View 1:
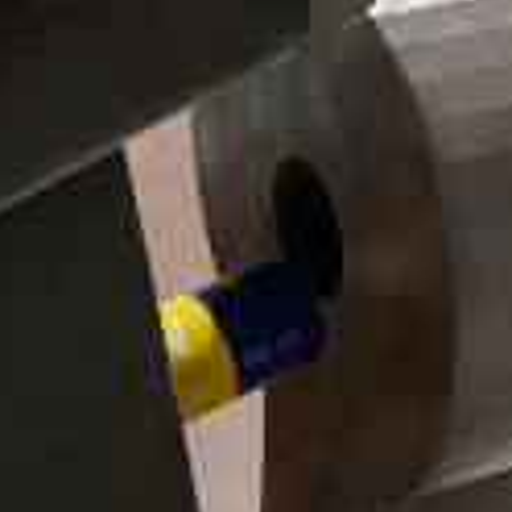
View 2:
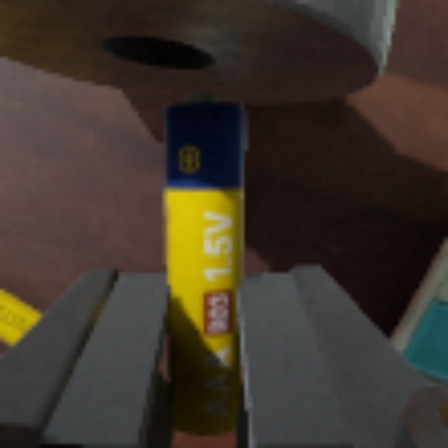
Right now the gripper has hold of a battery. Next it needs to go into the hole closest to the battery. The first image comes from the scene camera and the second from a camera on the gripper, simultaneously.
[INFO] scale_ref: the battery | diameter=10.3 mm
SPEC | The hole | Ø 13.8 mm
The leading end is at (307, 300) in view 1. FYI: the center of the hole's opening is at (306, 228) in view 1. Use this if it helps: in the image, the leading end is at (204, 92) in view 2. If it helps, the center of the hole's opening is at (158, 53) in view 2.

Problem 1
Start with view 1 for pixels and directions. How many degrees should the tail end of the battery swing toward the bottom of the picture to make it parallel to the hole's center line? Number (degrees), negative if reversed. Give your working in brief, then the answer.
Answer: Leading end at (307, 300)
10 mm back along its center line: (216, 344)
If it were straight, that would be at (209, 326)
The difference has a component of 19.2 px toward the bottom of the picture
At about 11.35 px/mm, that's 19.2 / 11.35 = 1.7 mm
Its tail end leans asin(1.7 / 10) = 10° that way, so its leading end points toward the top of the picture
Answer: -10
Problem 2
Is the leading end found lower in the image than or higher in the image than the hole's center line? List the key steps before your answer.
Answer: Leading end at (307, 300), hole at (306, 228)
Gap along the axis ≈ 2.9 mm
Pushed straight in, it lands at (335, 293)
Its miss has a component of 70.2 px toward the bottom of the picture
Scale that way ≈ 10.95 px/mm
Offset = 70.2 / 10.95 = 6.4 mm
Answer: Lower
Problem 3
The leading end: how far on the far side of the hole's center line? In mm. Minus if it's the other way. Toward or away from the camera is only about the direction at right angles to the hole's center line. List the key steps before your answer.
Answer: View 1: leading end at (307, 300), hole at (306, 228)
View 2: leading end at (204, 92), hole at (158, 53)
Let g be the gap along the axis, d the offset away from view 1's camera, and s the offset downward in view 1
s ≈ 6.4 mm
In view 1 it looks 1.5 mm out along the axis: 0.91 g + 0.42 d - 0.01 s = 1.5
In view 2 it looks 6.2 mm across the axis (right is positive): -0.74 d + 0.67 s = 6.2
Solving: g = 2.9 mm, d = -2.6 mm
Answer: -2.6
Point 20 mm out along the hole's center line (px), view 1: (109, 277)
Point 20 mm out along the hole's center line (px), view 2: (140, 228)
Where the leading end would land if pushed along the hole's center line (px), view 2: (207, 67)
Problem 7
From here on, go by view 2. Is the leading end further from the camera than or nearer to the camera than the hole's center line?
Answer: Further
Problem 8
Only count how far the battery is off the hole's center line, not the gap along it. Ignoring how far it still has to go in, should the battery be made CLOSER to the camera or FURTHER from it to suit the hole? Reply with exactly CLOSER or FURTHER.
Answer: CLOSER
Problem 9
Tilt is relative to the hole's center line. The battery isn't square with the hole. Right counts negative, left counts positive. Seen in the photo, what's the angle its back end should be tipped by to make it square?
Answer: 8°
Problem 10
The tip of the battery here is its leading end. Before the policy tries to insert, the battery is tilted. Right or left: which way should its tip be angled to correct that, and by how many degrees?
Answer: Right, 8 degrees
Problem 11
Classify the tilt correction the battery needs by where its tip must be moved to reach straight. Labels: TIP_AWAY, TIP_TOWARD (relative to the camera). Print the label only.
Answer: TIP_AWAY
